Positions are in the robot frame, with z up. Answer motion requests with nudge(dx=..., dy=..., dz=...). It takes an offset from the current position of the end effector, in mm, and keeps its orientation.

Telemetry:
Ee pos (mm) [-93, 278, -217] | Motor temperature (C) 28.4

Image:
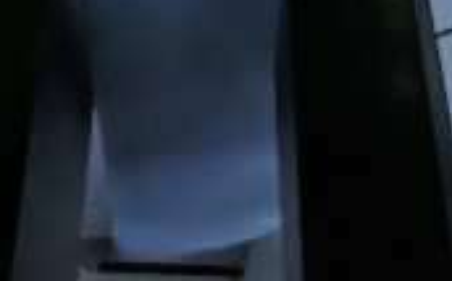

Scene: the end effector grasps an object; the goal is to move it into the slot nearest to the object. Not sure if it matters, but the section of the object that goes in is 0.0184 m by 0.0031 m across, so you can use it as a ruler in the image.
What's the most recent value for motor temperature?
28.4 C
